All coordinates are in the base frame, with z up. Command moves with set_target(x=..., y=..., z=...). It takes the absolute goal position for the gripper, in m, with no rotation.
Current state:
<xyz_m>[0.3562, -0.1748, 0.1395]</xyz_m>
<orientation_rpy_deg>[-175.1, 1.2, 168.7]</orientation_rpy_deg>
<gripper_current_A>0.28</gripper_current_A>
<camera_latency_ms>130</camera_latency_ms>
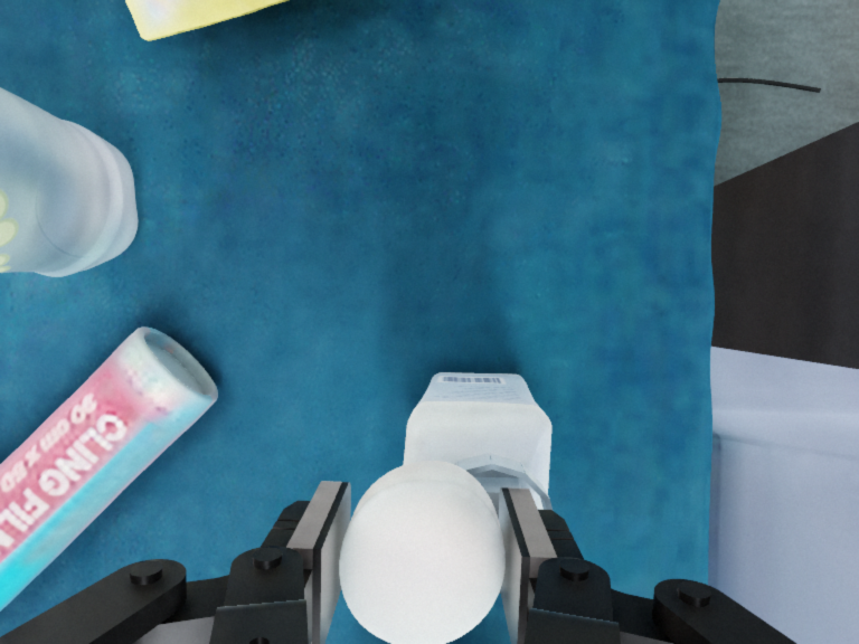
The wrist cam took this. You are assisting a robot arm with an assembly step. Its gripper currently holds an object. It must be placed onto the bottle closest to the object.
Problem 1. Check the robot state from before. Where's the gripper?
[0.3562, -0.1748, 0.1395]
